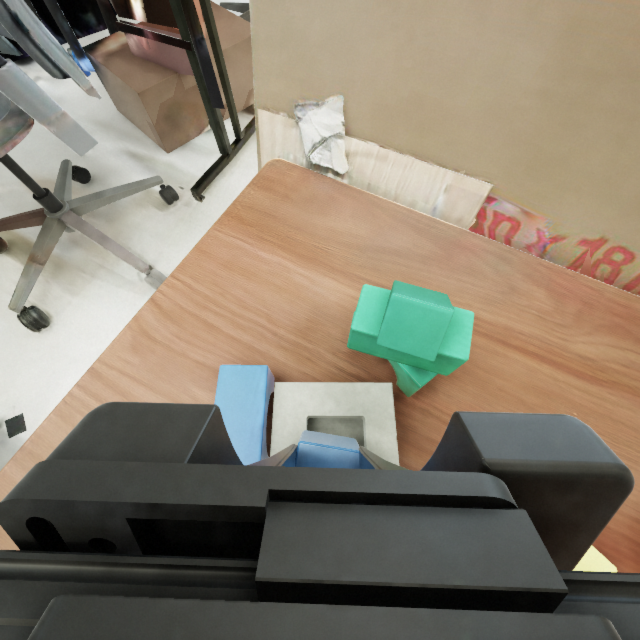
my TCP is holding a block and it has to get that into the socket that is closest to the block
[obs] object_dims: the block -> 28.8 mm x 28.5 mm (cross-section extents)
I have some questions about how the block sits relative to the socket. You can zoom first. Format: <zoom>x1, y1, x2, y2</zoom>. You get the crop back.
<zoom>210, 360, 390, 540</zoom>
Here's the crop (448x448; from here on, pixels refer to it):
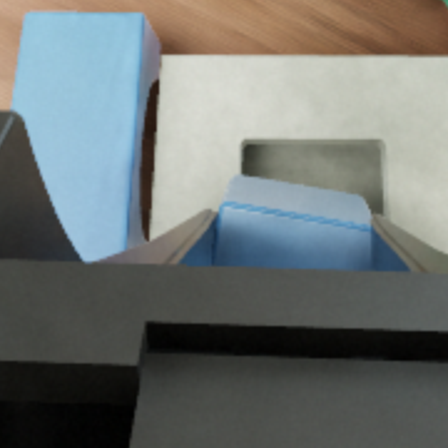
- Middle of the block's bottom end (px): (287, 254)
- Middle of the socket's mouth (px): (313, 215)
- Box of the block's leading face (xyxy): [207, 172, 365, 338]
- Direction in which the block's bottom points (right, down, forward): [0.02, 0.16, 0.99]
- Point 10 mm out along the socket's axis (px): (315, 213)
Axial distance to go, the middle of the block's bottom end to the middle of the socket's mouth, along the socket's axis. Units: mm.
Can't tell exactly when looking along the axis: about 0 to 12 mm. A look from the side would settle it.
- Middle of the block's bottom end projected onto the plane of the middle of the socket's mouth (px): (287, 254)
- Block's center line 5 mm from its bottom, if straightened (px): (287, 253)
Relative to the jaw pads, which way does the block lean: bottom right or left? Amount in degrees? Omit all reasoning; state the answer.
0 degrees
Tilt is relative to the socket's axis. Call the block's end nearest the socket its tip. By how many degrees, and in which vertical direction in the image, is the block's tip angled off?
15° up
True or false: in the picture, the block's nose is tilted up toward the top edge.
True
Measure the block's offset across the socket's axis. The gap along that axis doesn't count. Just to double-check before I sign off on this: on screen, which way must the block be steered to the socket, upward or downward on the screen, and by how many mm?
Upward, 8 mm
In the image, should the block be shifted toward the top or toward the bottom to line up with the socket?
Toward the top
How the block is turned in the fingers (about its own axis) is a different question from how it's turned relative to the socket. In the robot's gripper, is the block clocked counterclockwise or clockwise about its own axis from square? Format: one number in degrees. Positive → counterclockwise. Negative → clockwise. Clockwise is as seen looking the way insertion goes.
-8
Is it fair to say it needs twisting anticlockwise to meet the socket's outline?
Yes
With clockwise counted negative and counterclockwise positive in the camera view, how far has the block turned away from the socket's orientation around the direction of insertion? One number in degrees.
-9°
